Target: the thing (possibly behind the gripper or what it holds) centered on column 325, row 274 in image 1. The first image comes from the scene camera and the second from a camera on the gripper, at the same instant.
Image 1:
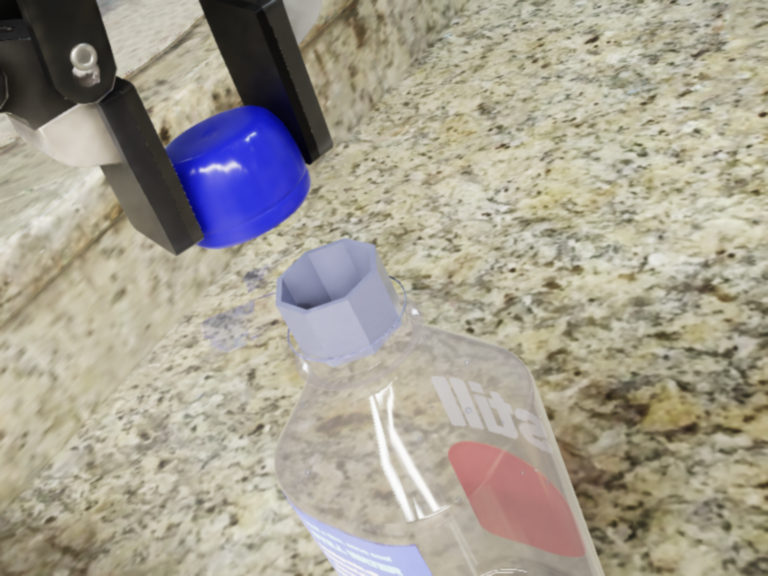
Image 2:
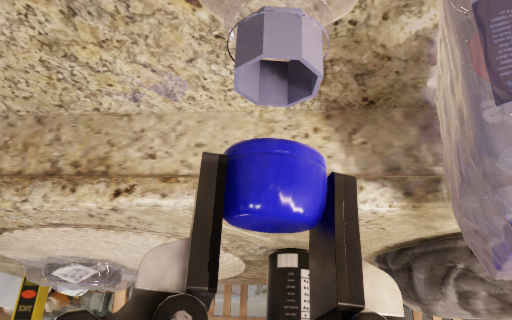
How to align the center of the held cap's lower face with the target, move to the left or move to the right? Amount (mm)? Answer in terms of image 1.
right, 8.2 mm
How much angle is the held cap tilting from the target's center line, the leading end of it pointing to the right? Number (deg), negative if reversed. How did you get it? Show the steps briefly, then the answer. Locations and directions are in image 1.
Leading end at (251, 211)
20 mm back along its center line: (210, 135)
If it were straight, that would be at (212, 137)
The difference has a component of 0.7 px to the left
At about 4.62 px/mm, that's 0.7 / 4.62 = 0.2 mm
Its rear end leans asin(0.2 / 20) = 1° that way, so its leading end points to the right
=> 1
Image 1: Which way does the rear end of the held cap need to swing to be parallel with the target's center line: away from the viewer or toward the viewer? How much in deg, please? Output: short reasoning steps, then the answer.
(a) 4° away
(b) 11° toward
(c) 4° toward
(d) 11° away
If it were straight, the held cap would be seen about 64° from end-on
It's seen about 68° from end-on
Its rear end leans 68 - 64 = 4° away from the viewer, so its leading end points toward the viewer
=> c
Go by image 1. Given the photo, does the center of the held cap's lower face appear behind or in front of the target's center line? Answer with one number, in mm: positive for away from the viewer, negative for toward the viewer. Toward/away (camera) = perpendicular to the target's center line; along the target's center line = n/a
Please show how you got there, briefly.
Image 1: leading end at (251, 211), target at (325, 274)
Image 2: leading end at (273, 157), target at (276, 83)
Let g be the gap along the axis, d the offset away from image 1's camera, and s the offset to the right in image 1
s ≈ -8.2 mm
In image 1 it looks 20.6 mm out along the axis: 0.84 g + 0.54 d + 0.01 s = 20.6
In image 2 it looks -0.4 mm across the axis (right is positive): -0.57 d - 0.82 s = -0.4
Solving: g = 16.6 mm, d = 12.5 mm
=> 12.5
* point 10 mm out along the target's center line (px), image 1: (308, 240)
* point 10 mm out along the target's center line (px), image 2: (276, 113)
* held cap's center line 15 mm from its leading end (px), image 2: (270, 206)
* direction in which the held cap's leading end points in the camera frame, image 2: [0.08, -0.93, 0.36]
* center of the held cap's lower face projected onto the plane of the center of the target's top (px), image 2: (275, 110)
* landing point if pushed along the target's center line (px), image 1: (281, 265)
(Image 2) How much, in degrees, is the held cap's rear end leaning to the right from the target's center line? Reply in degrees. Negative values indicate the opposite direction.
-2
